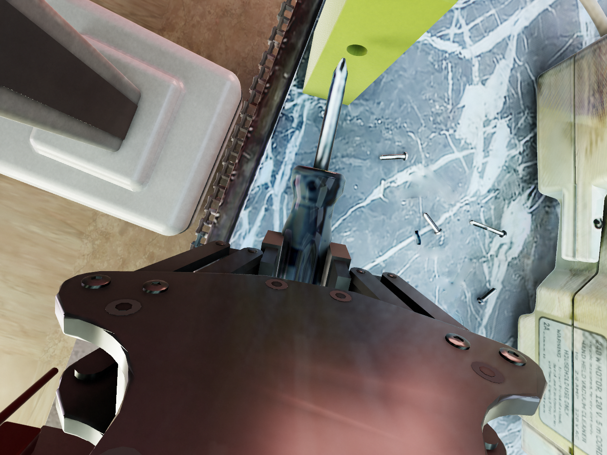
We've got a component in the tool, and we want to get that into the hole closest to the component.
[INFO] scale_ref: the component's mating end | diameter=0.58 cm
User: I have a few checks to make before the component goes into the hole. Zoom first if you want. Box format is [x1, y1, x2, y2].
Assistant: [270, 0, 410, 140]
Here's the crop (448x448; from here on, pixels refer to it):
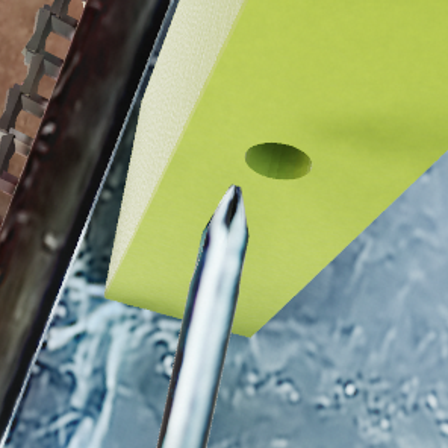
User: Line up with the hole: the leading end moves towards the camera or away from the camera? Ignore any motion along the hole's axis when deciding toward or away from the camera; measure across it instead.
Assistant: away
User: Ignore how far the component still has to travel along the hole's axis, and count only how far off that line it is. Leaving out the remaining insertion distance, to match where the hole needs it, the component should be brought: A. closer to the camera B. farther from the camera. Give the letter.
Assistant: B
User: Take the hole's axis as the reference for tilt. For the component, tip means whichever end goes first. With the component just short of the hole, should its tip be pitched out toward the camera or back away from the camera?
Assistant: Back away from the camera
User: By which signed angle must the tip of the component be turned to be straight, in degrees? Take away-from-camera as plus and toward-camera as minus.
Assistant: +7°
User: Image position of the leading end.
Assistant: (235, 186)
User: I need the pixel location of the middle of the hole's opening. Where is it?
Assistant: (278, 161)
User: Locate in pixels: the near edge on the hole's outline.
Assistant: (282, 143)
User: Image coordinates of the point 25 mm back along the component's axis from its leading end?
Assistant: (188, 414)
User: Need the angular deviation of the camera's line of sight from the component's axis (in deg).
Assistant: 71°
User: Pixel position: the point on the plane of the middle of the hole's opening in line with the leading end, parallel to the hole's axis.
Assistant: (248, 123)
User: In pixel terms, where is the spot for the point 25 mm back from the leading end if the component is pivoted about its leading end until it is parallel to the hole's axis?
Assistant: (190, 409)
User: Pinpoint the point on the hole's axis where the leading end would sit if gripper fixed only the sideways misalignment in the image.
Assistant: (265, 221)
